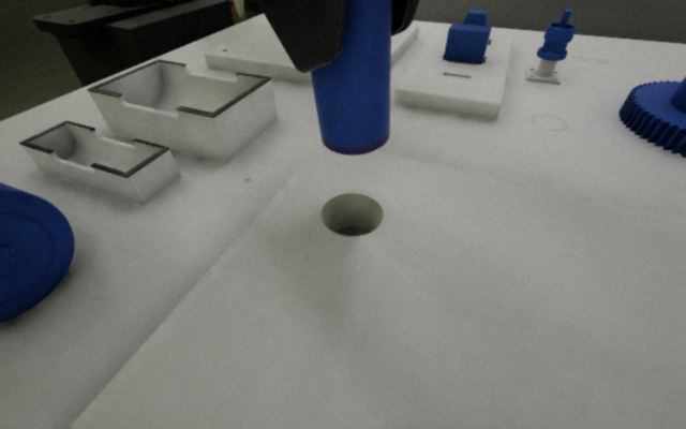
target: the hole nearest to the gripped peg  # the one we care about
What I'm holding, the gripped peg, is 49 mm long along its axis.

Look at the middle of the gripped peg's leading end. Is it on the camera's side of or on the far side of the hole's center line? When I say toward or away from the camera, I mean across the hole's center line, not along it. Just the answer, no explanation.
Far side

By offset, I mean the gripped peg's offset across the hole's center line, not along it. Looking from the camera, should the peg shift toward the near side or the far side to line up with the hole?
Near side

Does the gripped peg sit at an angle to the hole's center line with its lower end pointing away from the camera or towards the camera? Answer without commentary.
Away

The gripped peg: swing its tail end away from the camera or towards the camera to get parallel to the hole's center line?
Away

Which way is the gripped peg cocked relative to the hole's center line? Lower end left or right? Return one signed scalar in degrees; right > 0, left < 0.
4

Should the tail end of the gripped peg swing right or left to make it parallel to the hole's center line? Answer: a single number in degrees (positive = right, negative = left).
4
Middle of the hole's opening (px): (352, 213)
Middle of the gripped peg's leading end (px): (355, 135)
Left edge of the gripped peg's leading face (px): (321, 138)
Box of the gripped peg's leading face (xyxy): [321, 117, 389, 156]
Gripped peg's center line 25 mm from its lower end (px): (347, 17)
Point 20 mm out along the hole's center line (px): (352, 149)
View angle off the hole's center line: 47°
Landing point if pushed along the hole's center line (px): (354, 204)
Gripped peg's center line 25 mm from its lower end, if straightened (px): (356, 14)
